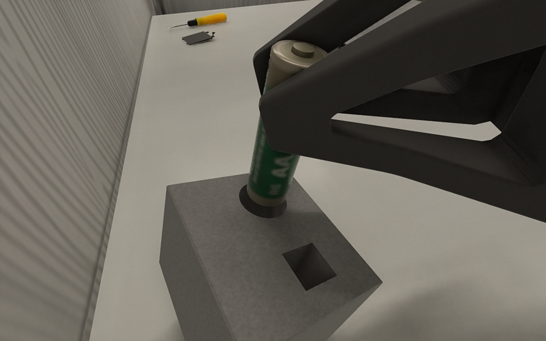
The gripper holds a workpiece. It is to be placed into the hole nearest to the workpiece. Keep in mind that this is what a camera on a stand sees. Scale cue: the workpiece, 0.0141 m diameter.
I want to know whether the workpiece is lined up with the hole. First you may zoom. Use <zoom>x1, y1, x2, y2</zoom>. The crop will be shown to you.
<zoom>210, 120, 340, 250</zoom>
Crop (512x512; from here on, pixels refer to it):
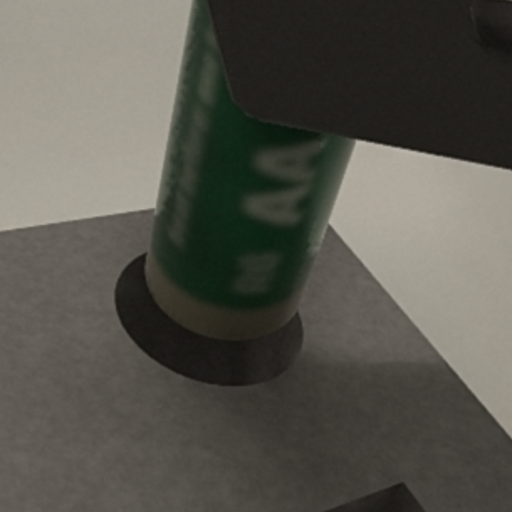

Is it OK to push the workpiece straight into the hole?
Not yet. Swing the workpiece's tail end 4° to the right and 10° further from the camera, pivoting on its leading end. Then slide it straight in.

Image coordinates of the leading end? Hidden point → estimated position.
[223, 281]

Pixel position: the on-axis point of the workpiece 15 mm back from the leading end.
[254, 160]

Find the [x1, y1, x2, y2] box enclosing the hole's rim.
[115, 245, 303, 386]

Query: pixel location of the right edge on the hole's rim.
[302, 346]

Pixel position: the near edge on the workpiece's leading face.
[201, 341]

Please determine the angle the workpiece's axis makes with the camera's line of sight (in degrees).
41°

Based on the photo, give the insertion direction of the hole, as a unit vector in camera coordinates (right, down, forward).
[-0.29, 0.76, 0.58]

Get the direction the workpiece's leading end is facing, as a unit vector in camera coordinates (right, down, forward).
[-0.18, 0.69, 0.70]

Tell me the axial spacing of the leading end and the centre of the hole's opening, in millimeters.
3.7 mm

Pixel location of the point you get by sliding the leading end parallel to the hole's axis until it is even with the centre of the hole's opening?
[212, 311]

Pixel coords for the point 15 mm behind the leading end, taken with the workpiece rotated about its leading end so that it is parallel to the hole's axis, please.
[275, 147]
